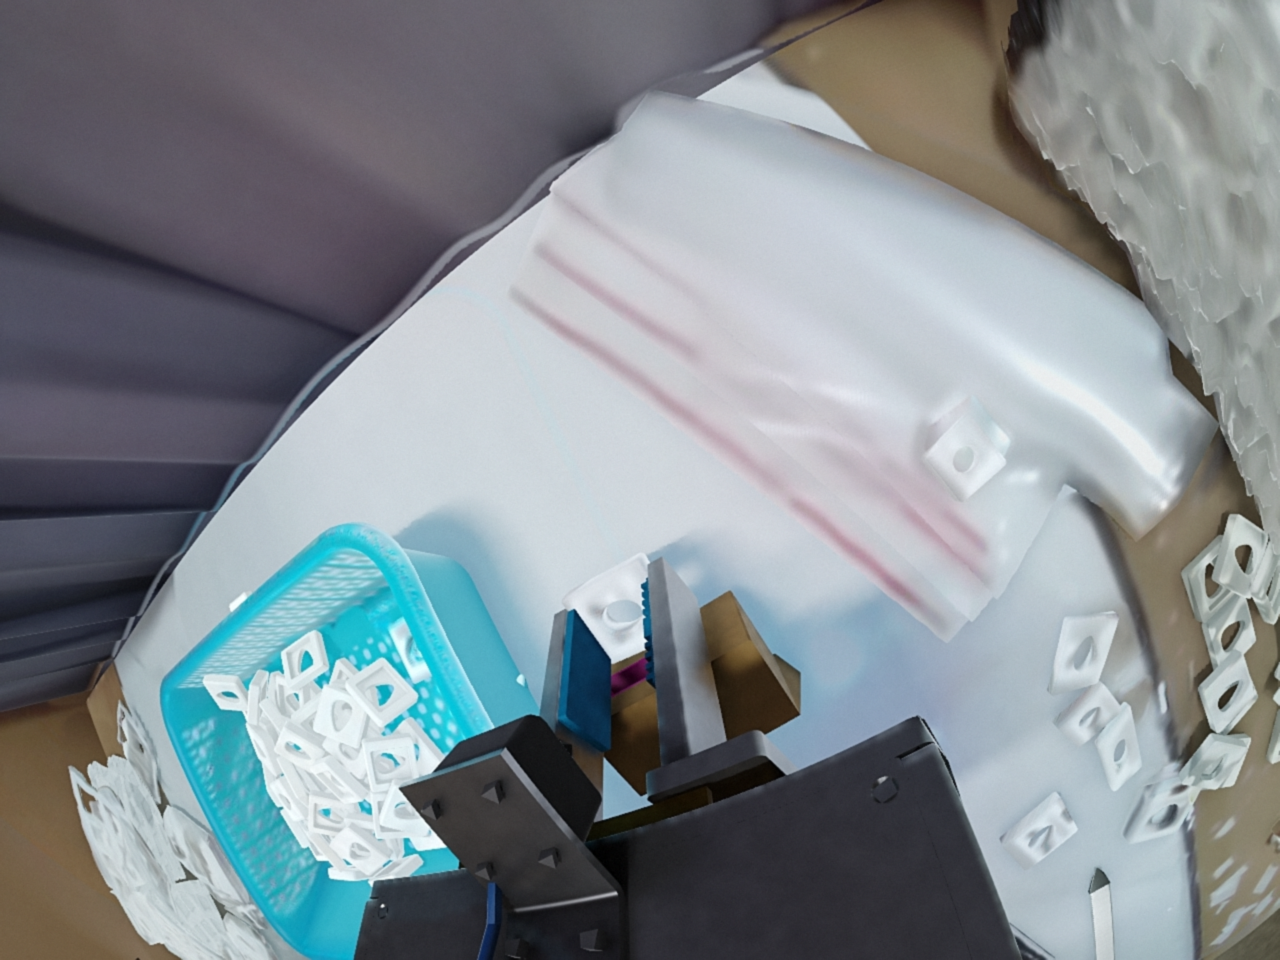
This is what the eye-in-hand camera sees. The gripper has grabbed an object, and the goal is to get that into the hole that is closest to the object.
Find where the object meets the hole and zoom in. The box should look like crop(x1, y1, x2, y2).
crop(570, 560, 750, 740)
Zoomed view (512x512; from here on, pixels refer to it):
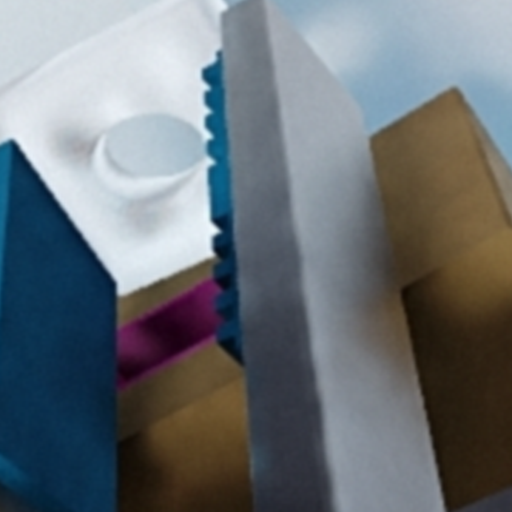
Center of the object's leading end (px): (221, 242)
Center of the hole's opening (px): (222, 302)
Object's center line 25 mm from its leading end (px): (106, 77)
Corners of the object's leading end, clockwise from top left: (131, 271), (331, 180), (321, 210), (115, 301)
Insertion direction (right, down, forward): [0.55, 0.82, 0.17]
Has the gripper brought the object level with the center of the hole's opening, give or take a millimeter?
No
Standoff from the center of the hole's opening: 6.3 mm
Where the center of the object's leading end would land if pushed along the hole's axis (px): (249, 280)
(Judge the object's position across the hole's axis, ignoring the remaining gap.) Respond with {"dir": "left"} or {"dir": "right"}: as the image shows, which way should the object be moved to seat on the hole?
{"dir": "left"}
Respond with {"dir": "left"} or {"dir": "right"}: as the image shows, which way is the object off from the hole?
{"dir": "right"}
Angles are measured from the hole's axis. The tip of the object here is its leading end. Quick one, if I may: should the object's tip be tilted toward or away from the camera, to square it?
Away
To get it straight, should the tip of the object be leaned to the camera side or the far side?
Lean it 4° to the far side.
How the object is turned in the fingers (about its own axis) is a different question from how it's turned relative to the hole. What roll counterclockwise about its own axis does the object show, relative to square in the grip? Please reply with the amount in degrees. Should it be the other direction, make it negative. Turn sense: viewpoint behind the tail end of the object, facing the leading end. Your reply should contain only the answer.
-5
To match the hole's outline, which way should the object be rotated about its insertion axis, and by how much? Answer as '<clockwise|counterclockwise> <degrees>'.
counterclockwise 14
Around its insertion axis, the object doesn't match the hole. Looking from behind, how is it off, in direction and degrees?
Clockwise by 14°
